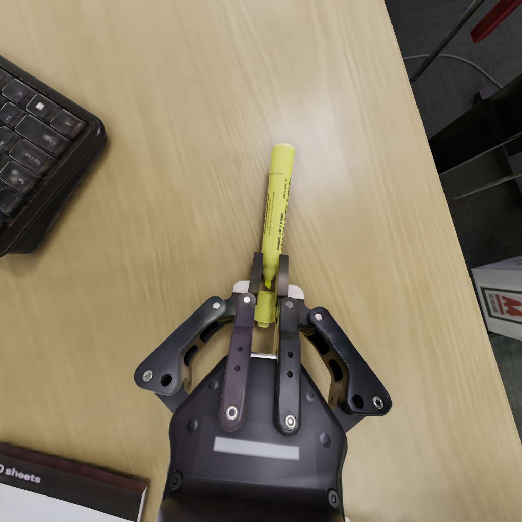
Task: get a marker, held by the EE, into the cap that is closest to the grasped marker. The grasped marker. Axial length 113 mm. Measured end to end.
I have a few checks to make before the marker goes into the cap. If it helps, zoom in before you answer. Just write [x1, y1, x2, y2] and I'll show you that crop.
[220, 230, 320, 330]
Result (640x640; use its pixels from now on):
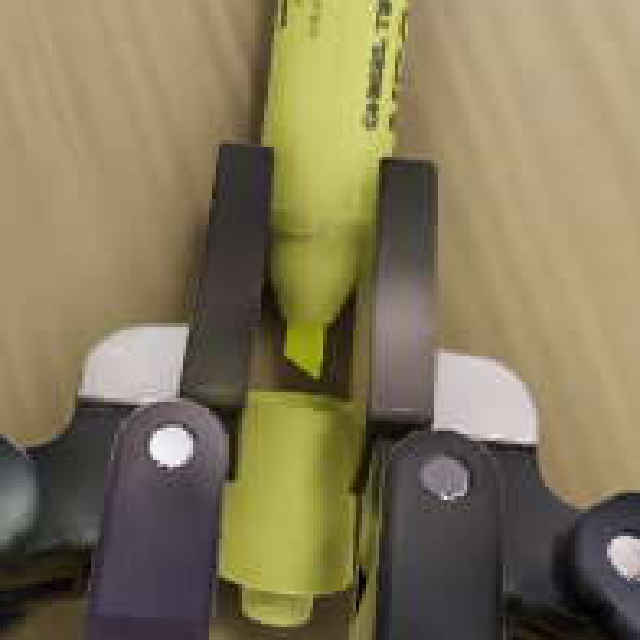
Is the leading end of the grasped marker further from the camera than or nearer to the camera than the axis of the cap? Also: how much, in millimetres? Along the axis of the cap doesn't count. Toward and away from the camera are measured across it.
Unclear from this view: probably between 4.0 mm nearer and 8.0 mm further. A closer look or another angle would help.
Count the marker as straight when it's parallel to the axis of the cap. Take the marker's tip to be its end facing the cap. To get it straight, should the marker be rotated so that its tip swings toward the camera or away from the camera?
Toward the camera
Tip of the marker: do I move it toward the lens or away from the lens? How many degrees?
Toward the lens, 8°
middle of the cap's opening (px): (300, 400)
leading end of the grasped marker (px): (307, 375)
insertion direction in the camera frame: [-0.12, 0.99, -0.01]
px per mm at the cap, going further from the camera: 1.2
